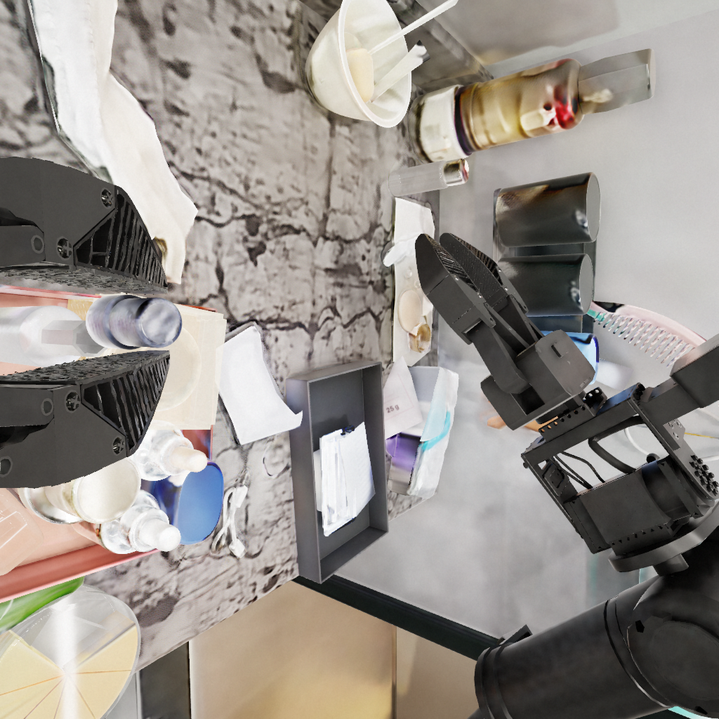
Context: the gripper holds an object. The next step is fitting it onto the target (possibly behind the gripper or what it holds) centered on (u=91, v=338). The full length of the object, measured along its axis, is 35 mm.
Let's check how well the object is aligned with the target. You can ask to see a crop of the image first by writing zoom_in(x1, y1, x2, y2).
zoom_in(20, 230, 200, 410)
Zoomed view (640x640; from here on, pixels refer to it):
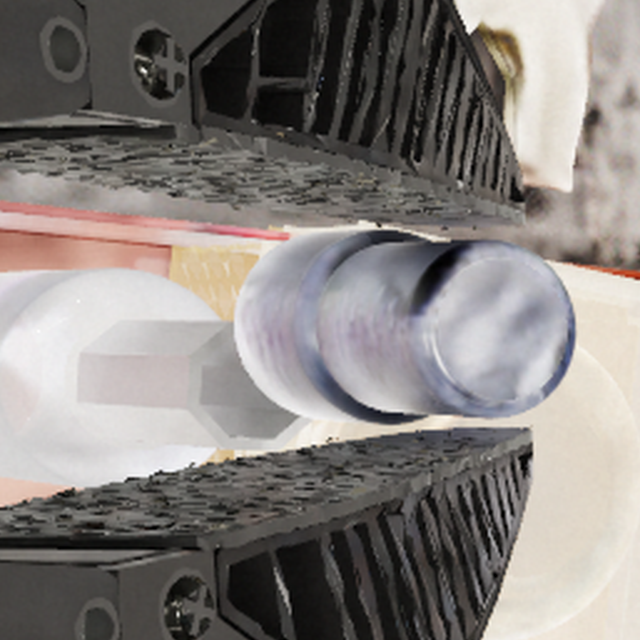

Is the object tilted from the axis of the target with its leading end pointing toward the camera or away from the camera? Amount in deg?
Away, 1°

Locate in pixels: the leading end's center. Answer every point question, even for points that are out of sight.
x=332, y=326

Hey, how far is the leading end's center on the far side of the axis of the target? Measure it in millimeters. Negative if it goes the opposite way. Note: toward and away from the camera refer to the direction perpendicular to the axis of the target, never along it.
-1.8

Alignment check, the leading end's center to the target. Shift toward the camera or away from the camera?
Away

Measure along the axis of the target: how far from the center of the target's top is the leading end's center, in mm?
21.7 mm

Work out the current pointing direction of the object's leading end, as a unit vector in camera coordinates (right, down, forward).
[-0.79, -0.05, 0.61]

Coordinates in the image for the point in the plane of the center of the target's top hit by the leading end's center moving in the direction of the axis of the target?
x=239, y=326

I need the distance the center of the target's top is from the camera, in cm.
24.2 cm

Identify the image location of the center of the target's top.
x=255, y=386

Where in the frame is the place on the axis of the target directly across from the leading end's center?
x=348, y=391

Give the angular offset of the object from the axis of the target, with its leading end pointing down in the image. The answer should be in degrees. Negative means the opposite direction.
0

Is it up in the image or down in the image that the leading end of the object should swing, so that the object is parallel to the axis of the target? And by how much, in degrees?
0°
